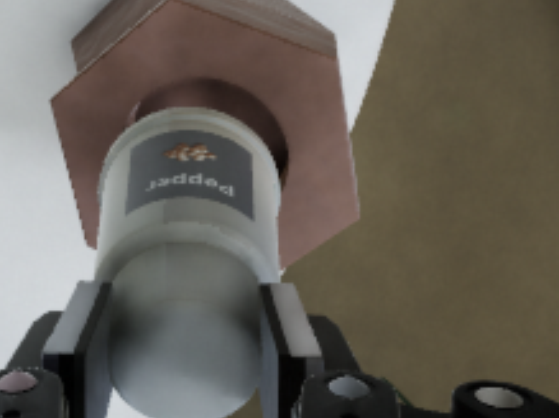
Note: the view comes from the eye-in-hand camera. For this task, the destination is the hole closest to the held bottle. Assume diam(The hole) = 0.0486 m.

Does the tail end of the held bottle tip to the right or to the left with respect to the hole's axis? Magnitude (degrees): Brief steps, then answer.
Leading end at (189,188)
50 mm back along its center line: (185,300)
If it were straight, that would be at (150,289)
The difference has a component of 36.7 px to the right
At about 4.98 px/mm, that's 36.7 / 4.98 = 7.4 mm
Its tail end leans asin(7.4 / 50) = 9° that way, so its leading end points to the left
=> right, 9 degrees
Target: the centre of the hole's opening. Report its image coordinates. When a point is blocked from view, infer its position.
(202,159)
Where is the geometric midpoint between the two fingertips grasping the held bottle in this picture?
(185,330)
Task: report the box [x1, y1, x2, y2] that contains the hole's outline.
[119, 77, 288, 235]
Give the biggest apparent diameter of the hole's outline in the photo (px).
171 px
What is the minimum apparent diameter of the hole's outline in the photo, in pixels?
156 px
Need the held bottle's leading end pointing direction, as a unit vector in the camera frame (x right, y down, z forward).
[0.04, -0.37, 0.93]
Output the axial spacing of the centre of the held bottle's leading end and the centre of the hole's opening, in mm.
21.9 mm
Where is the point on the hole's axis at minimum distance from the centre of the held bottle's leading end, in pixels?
(190,190)
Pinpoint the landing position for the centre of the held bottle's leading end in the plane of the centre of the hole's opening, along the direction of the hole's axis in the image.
(201,157)
